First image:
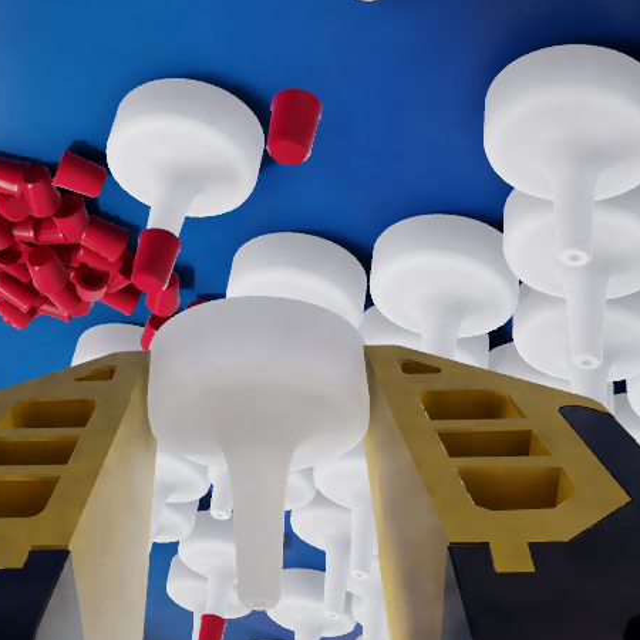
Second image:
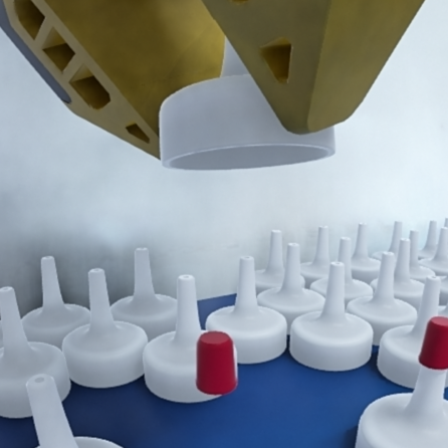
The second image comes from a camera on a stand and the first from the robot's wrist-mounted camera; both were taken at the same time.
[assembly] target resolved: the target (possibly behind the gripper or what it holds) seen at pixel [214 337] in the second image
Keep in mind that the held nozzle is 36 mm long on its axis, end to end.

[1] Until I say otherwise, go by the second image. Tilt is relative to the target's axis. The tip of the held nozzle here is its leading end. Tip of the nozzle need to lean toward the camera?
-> No

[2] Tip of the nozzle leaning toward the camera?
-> Yes

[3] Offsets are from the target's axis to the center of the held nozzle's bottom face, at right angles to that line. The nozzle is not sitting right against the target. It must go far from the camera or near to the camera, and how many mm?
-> Near to the camera, by 5 mm.

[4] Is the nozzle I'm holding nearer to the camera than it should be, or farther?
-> It's farther than it should be.

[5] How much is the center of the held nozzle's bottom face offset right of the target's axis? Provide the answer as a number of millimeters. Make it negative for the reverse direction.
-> 6

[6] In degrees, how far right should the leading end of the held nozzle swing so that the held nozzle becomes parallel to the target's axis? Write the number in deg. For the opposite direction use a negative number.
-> -5.2
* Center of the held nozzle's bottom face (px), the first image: (257, 355)
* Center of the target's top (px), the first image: (287, 153)
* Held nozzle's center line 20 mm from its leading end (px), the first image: (258, 484)
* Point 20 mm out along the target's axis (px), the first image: (268, 252)
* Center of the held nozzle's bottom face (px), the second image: (248, 159)
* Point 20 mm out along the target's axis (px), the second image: (212, 232)
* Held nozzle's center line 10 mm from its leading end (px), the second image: (245, 107)
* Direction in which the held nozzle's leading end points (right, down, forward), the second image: [0.06, 0.99, 0.14]
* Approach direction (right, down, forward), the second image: [-0.05, 0.96, 0.27]
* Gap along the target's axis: 33 mm
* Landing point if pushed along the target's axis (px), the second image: (245, 325)
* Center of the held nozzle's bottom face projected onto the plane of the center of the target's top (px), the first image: (290, 185)
